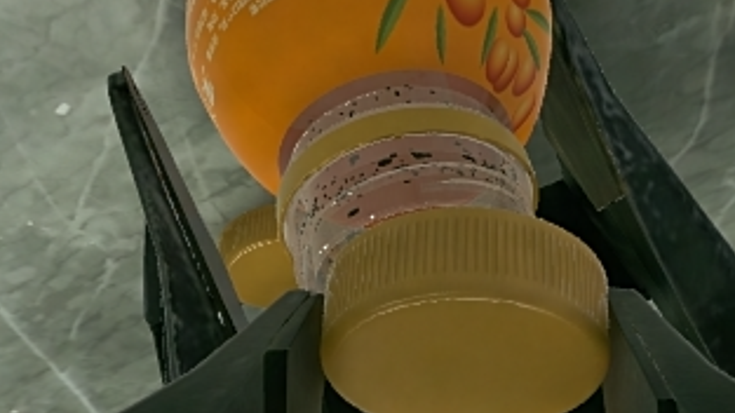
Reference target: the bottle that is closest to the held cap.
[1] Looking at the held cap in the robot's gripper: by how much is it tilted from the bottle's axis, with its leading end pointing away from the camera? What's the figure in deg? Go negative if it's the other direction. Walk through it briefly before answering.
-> Leading end at (467, 293)
10 mm back along its center line: (466, 353)
If it were straight, that would be at (481, 352)
The difference has a component of 1.3 px nearer to the camera
At about 3.55 px/mm, that's 1.3 / 3.55 = 0.4 mm
Its back end leans asin(0.4 / 10) = 2° that way, so its leading end points further from the camera
Answer: +2
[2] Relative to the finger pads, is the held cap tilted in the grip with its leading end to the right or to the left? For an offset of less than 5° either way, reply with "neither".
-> neither
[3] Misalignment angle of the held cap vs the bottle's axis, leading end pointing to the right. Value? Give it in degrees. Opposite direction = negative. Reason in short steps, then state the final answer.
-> Leading end at (467, 293)
10 mm back along its center line: (466, 353)
If it were straight, that would be at (481, 352)
The difference has a component of 14.9 px to the left
At about 7.24 px/mm, that's 14.9 / 7.24 = 2.1 mm
Its back end leans asin(2.1 / 10) = 12° that way, so its leading end points to the right
Answer: +12
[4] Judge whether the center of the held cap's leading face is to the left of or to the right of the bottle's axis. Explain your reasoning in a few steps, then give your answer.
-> Leading end at (467, 293), bottle at (422, 274)
Gap along the axis ≈ 5.5 mm
Pushed straight on, it lands at (460, 262)
Its miss has a component of 38.9 px to the right
Scale that way ≈ 6.77 px/mm
Offset = 38.9 / 6.77 = 5.7 mm
Answer: Right
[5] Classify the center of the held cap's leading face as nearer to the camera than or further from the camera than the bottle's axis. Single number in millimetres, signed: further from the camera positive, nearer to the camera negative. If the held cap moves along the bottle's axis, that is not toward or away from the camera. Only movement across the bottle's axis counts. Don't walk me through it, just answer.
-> -0.7
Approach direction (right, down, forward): [-0.22, -0.76, 0.61]
